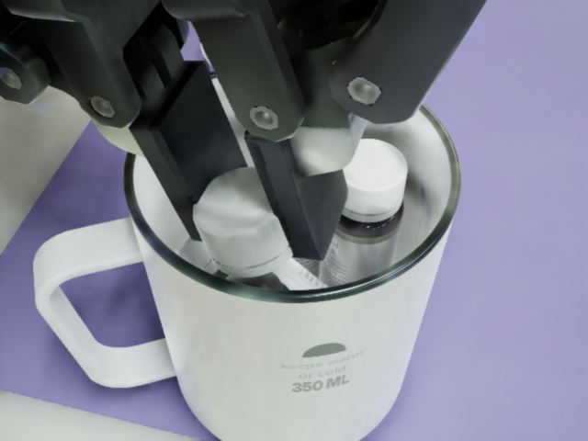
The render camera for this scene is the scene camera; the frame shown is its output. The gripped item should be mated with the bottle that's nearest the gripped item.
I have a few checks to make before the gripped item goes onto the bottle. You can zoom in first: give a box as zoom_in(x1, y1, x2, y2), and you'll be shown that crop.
zoom_in(170, 140, 350, 320)
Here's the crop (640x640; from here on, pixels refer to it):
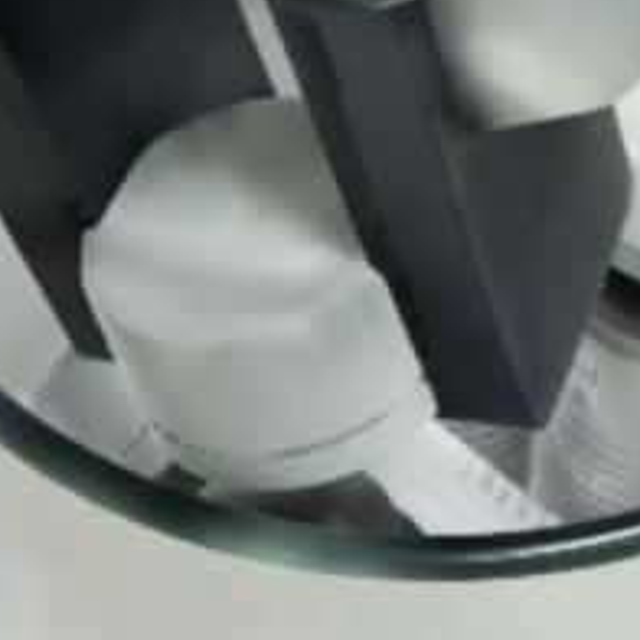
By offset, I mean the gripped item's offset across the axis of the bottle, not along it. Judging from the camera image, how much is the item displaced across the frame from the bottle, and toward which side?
1.8 mm toward the right
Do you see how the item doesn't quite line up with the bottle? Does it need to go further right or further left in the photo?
It needs to go further left.
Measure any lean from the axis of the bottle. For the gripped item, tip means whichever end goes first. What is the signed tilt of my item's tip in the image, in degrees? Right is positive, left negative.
13°
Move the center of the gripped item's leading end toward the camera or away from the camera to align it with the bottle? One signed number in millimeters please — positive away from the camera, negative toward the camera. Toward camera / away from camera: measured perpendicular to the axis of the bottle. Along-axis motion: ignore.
0.4
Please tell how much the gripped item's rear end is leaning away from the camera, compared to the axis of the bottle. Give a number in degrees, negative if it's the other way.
5
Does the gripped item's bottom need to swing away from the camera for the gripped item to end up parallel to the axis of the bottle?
yes
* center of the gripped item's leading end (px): (305, 359)
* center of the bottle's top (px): (290, 542)
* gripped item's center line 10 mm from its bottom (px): (261, 251)
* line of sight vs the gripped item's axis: 45°
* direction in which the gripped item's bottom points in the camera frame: [0.22, 0.67, 0.71]
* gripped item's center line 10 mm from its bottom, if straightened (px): (299, 256)
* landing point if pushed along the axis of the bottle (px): (315, 544)
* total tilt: 14°
